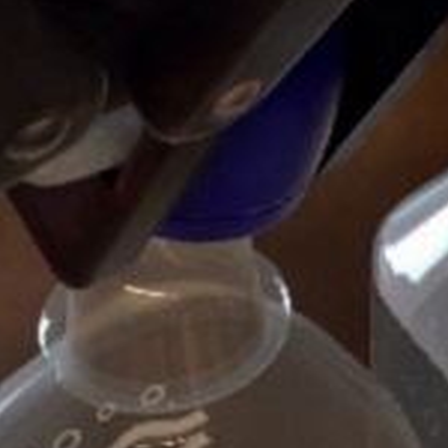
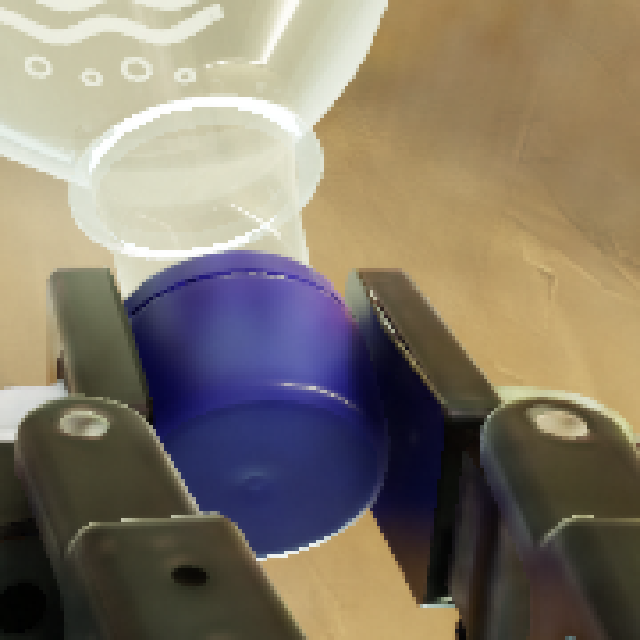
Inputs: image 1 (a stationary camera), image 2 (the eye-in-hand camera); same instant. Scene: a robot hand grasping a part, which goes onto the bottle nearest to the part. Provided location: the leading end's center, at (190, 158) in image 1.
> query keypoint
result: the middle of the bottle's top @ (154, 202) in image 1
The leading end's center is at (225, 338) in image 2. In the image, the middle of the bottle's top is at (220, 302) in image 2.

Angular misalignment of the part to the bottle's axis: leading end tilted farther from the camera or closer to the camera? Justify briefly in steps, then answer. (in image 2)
If it were straight, the part would be seen about 60° from end-on
It's seen about 45° from end-on
Its back end leans 60 - 45 = 15° closer to the camera, so its leading end points farther from the camera
So: Farther
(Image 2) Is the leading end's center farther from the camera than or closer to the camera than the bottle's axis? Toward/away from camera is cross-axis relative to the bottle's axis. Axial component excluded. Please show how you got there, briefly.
Image 2: leading end at (225, 338), bottle at (220, 302)
Image 1: leading end at (190, 158), bottle at (154, 202)
Let g be the gap along the axis, d the offset away from image 2's camera, and s the offset to the right in image 2
s ≈ -0.3 mm
In image 2 it looks 4.2 mm out along the axis: 0.85 g + 0.53 d = 4.2
In image 1 it looks 4.8 mm across the axis (right is positive): -0.73 d - 0.68 s = 4.8
Solving: g = 8.9 mm, d = -6.3 mm
So: Closer
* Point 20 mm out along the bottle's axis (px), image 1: (138, 64)
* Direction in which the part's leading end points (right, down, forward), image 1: [-0.23, 0.78, 0.58]
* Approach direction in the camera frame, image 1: [-0.02, 0.86, 0.50]
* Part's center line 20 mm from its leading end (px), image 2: (252, 471)
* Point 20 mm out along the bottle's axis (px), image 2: (251, 447)
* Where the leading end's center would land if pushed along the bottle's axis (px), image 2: (212, 276)
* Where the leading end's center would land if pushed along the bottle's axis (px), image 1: (195, 216)
